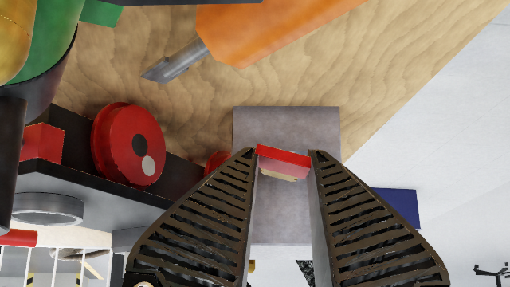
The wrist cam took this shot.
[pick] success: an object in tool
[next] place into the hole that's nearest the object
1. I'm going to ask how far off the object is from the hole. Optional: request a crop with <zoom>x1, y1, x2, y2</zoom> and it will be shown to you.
<zoom>200, 110, 310, 220</zoom>
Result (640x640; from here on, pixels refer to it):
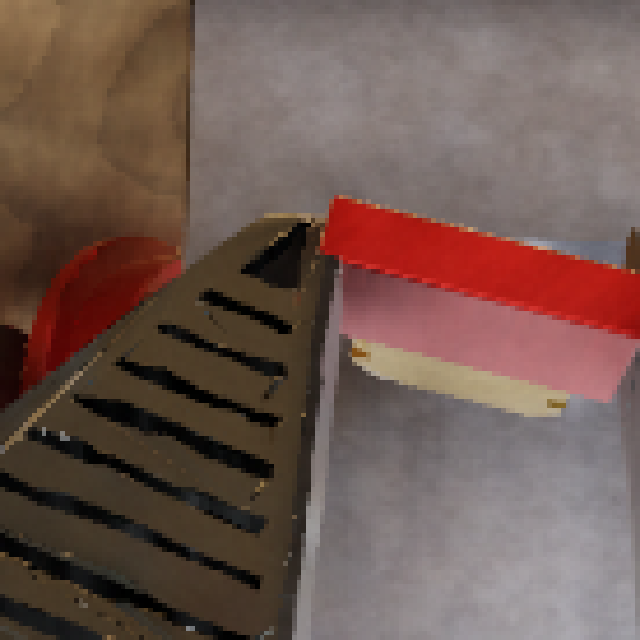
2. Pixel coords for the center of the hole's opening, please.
(484, 280)
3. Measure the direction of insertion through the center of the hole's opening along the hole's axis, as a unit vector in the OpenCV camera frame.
[0.02, 0.33, 0.94]
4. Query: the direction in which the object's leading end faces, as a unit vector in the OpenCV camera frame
[-0.01, 0.24, 0.97]
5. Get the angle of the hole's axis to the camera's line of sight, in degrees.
18 degrees
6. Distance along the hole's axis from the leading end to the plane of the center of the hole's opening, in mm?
9.7 mm
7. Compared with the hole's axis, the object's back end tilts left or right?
right
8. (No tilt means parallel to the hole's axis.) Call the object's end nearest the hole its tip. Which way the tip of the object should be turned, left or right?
It should be turned to the right.
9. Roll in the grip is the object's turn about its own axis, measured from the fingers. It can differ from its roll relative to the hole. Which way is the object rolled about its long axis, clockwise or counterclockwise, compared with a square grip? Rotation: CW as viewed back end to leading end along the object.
clockwise
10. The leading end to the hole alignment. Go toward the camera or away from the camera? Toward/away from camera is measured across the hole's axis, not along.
away
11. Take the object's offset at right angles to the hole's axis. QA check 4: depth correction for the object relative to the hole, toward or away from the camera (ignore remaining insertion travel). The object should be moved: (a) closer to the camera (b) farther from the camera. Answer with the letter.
b
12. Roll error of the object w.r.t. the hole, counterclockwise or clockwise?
clockwise
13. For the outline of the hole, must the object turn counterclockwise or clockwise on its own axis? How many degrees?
counterclockwise, 14 degrees
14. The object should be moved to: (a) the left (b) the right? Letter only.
b
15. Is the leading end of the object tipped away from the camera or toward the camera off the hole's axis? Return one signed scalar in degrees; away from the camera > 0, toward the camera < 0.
5
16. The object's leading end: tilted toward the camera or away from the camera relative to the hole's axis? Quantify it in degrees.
away, 5 degrees
